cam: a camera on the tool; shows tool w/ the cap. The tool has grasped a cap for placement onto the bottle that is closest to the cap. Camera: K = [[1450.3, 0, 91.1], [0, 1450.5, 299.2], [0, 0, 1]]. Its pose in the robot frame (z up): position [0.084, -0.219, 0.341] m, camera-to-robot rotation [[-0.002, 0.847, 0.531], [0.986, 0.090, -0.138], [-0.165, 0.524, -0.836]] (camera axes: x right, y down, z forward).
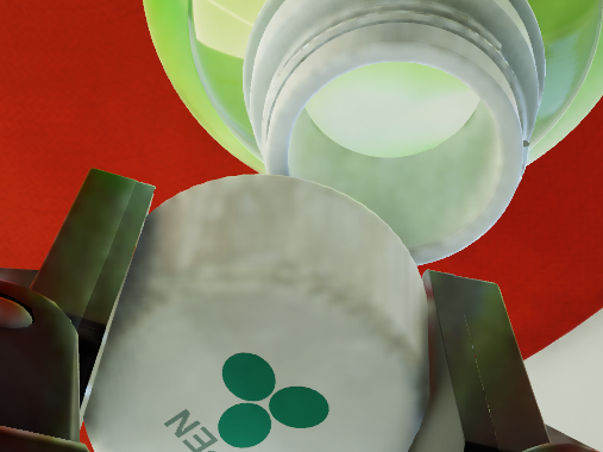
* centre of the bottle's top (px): (392, 160)
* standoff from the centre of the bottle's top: 14.9 mm
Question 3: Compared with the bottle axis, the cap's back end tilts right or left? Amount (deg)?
0°
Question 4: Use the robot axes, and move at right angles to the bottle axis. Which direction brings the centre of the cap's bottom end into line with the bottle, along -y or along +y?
+y
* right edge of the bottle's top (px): (524, 166)
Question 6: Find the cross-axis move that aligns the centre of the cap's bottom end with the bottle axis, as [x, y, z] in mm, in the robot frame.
[-9.3, 11.0, 0.0]
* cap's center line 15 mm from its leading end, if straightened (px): (253, 403)
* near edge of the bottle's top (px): (402, 40)
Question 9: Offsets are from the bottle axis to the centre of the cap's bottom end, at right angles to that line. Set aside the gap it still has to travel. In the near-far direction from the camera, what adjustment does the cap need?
Move it nearer the camera.
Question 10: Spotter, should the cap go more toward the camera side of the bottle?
Yes
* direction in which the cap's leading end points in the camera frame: [0.17, -0.53, 0.83]
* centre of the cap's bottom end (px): (264, 310)
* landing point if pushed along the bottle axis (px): (274, 233)
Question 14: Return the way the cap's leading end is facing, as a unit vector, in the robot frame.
[0.00, 0.00, -1.00]
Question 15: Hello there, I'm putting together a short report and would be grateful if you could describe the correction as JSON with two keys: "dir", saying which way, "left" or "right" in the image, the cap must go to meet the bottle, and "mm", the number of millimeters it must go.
{"dir": "right", "mm": 11.4}
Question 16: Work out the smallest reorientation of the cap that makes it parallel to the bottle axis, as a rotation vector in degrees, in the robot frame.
[0, 0, 0]
